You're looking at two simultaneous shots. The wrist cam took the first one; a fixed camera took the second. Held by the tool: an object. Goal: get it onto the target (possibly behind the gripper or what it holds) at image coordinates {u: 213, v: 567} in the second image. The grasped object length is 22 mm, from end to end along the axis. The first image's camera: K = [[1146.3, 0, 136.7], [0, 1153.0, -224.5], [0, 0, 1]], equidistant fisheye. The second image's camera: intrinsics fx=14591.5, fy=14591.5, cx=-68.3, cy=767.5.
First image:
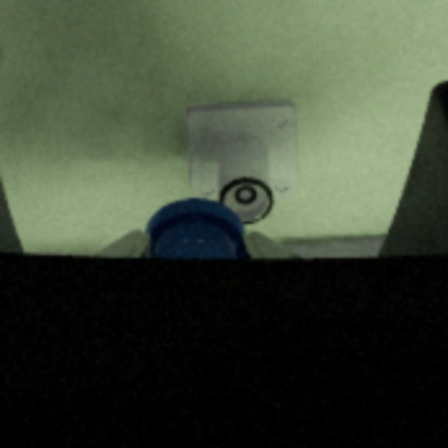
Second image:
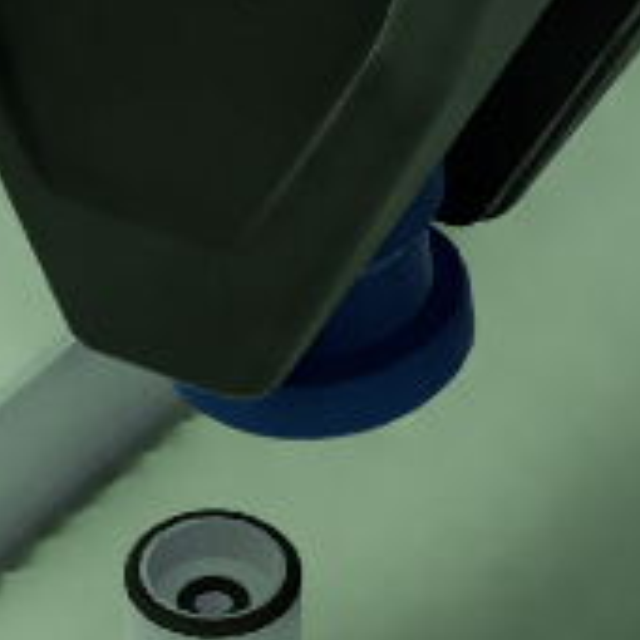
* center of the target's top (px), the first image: (246, 202)
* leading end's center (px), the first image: (195, 234)
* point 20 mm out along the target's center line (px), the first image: (250, 277)
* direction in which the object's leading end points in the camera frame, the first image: [0.05, -0.30, 0.95]
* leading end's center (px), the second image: (319, 346)
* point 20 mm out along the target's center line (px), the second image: (210, 257)
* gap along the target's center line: 9 mm
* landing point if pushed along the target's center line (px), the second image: (320, 480)
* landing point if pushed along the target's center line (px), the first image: (195, 203)

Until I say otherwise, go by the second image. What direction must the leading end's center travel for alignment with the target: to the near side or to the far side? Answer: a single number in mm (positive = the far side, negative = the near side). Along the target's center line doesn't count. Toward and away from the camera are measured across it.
-6

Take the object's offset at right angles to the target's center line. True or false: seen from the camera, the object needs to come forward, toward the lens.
True

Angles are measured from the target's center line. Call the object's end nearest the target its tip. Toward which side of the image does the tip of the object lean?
Right

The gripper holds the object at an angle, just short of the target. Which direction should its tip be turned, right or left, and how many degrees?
Left, 5 degrees
